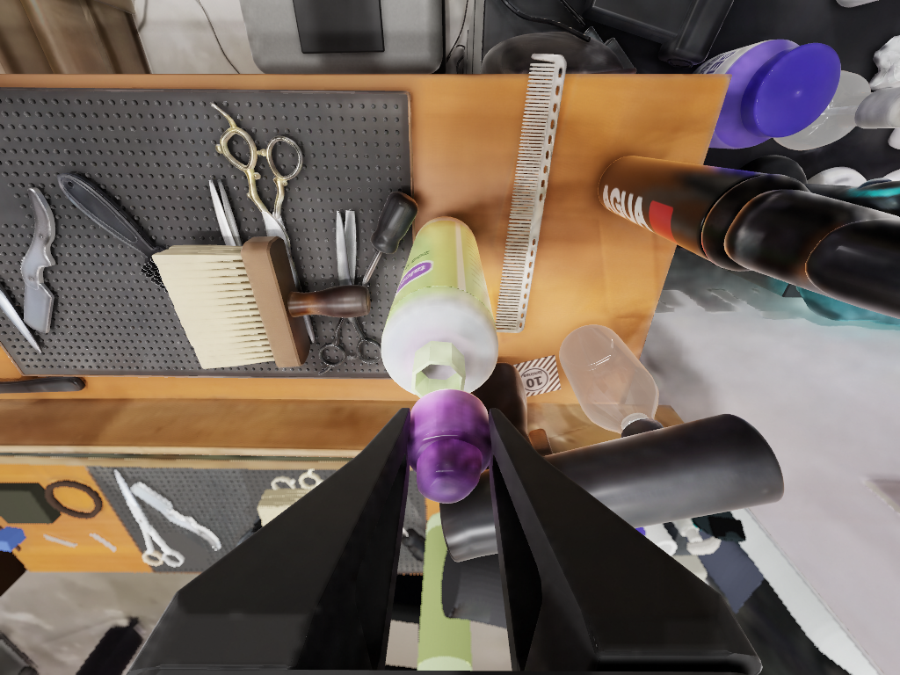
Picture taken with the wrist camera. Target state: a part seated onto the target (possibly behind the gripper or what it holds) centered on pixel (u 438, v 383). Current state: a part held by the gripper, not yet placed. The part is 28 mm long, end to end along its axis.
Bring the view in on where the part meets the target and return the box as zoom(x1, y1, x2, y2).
zoom(350, 330, 550, 530)
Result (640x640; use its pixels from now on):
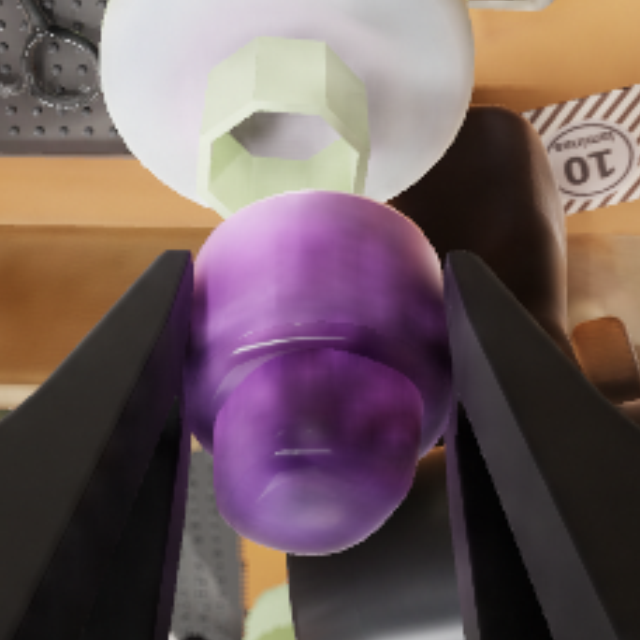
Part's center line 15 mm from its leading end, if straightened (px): [315, 383]
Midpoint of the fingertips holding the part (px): [318, 296]
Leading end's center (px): [316, 277]
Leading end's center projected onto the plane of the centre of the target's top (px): [317, 183]
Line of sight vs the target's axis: 38°

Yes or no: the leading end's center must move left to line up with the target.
Yes

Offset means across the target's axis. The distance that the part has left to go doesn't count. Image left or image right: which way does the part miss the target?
Image right
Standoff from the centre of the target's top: 0.0167 m
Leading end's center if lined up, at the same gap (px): [276, 266]

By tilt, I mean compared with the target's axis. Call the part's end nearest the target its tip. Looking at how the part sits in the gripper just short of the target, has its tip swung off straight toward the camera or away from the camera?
Its tip has swung 3° toward the camera.

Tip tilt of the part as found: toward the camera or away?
As found, the tip is tilted 3° toward the camera.
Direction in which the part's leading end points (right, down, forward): [-0.01, -0.55, 0.83]
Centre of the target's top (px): [281, 172]
